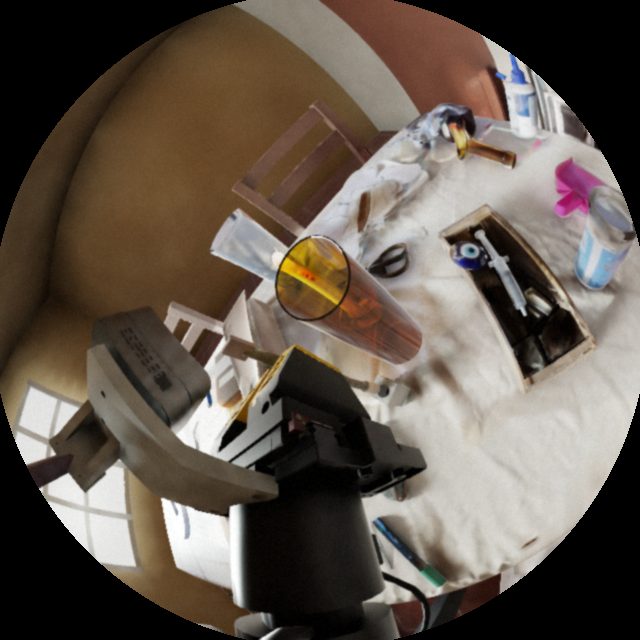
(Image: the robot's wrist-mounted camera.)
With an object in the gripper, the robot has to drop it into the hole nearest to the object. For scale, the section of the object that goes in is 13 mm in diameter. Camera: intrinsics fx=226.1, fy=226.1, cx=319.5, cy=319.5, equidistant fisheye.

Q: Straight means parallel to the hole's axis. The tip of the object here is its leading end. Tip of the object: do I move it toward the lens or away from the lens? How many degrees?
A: Away from the lens, 2°

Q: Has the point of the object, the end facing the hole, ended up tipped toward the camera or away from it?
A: Toward the camera

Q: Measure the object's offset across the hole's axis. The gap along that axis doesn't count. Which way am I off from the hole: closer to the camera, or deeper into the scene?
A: Deeper into the scene.
